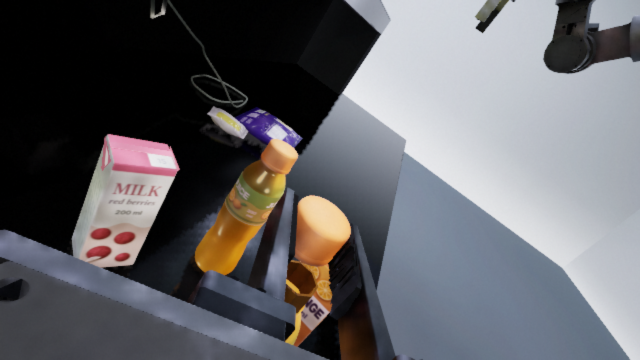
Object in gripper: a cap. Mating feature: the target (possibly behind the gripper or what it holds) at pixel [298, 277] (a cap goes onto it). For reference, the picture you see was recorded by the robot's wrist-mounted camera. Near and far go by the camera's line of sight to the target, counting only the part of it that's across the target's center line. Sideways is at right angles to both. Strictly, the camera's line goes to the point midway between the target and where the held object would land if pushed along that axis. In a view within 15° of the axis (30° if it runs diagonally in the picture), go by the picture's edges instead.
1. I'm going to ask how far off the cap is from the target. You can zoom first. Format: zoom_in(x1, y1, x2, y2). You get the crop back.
zoom_in(190, 190, 340, 340)
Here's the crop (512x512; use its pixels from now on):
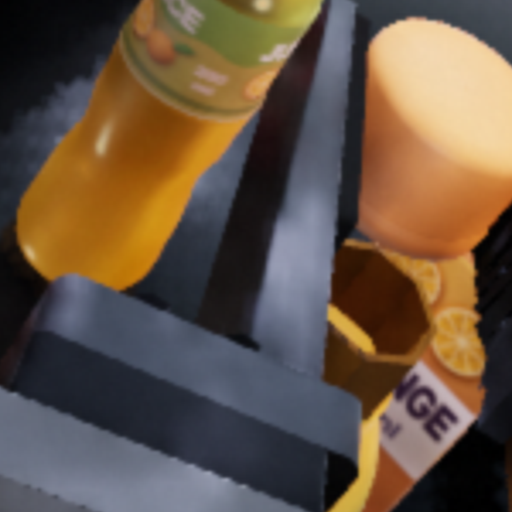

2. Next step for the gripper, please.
Swing the cap's back end 4° further from the camera, pivoting on its lower end. Shift the cap 0.0086 m to the right and 0.0062 m further from the camera. Then guide it straight on.
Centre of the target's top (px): (371, 296)
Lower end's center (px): (398, 174)
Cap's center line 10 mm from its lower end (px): (433, 131)
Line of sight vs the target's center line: 51°
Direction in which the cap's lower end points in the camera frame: [-0.52, 0.72, 0.46]

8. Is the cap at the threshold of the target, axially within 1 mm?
No
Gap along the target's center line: 0.0258 m
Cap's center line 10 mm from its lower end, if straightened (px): (434, 129)
